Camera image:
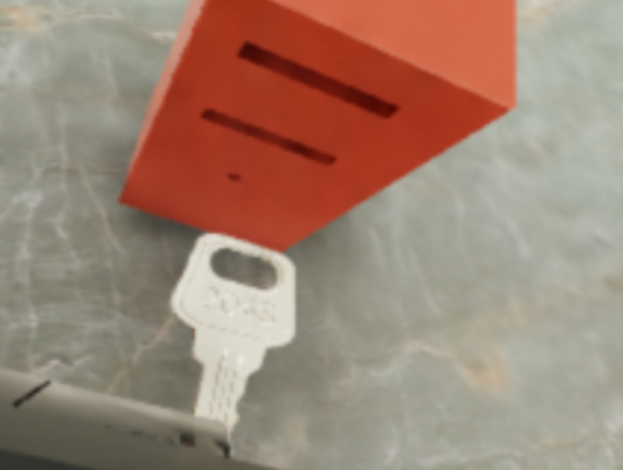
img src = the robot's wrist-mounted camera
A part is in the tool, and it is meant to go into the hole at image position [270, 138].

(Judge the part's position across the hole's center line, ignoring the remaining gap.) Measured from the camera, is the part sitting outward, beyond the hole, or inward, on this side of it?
Outward
